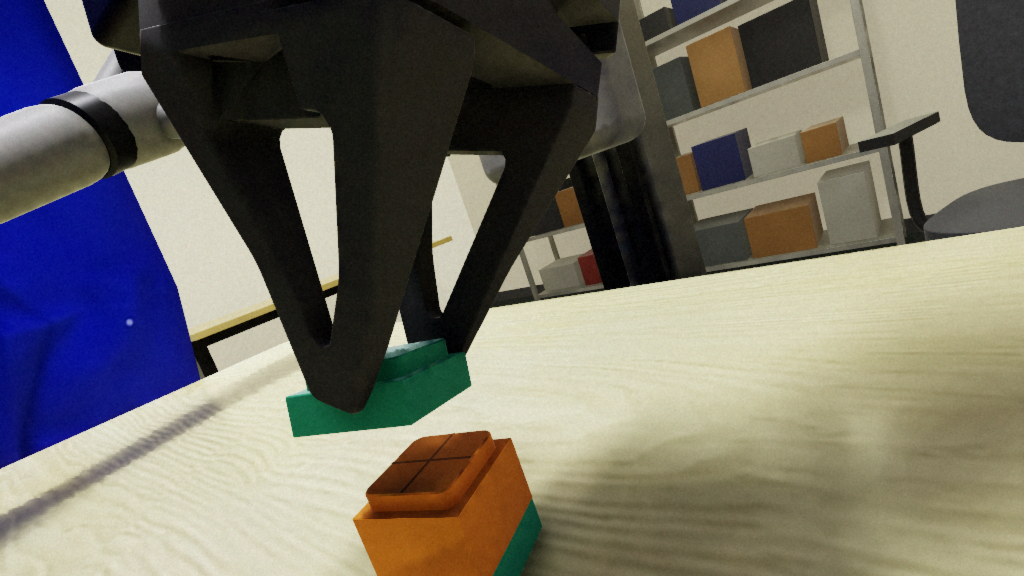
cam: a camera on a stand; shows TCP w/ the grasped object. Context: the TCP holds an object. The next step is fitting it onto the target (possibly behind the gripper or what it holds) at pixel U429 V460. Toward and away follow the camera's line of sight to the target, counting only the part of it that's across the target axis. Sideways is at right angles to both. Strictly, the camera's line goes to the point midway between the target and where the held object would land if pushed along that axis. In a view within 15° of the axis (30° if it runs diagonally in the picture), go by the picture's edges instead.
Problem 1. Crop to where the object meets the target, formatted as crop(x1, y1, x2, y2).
crop(230, 250, 550, 570)
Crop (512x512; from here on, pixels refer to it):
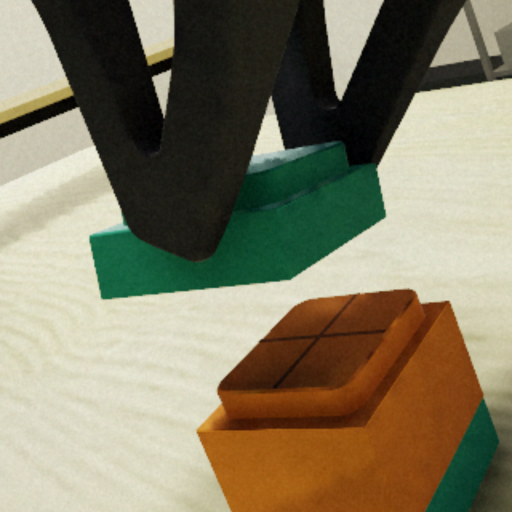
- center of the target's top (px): (319, 336)
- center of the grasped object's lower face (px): (255, 255)
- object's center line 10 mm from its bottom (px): (242, 192)
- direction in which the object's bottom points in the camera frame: [0.20, 0.98, 0.01]
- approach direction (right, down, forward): [0.32, 0.93, 0.17]
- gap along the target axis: 17.5 mm
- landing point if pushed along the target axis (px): (294, 353)
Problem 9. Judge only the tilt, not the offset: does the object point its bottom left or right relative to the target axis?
left
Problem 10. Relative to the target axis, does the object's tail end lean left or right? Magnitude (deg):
right, 10°
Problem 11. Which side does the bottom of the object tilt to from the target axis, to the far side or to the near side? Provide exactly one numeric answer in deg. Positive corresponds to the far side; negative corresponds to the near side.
-7
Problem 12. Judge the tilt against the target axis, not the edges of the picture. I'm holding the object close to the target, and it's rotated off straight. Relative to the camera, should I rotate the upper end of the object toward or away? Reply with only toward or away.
toward
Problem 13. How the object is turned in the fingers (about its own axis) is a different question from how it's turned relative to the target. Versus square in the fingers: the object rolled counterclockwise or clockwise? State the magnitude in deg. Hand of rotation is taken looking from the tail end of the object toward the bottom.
counterclockwise, 12°
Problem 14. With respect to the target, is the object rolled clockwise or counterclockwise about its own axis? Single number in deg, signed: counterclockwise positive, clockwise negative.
+6
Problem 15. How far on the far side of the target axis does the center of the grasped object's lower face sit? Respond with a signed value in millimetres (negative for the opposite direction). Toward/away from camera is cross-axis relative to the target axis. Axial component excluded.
-1.6
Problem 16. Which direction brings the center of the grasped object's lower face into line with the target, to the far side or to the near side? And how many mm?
far side, 1.6 mm
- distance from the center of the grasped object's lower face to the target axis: 4.7 mm
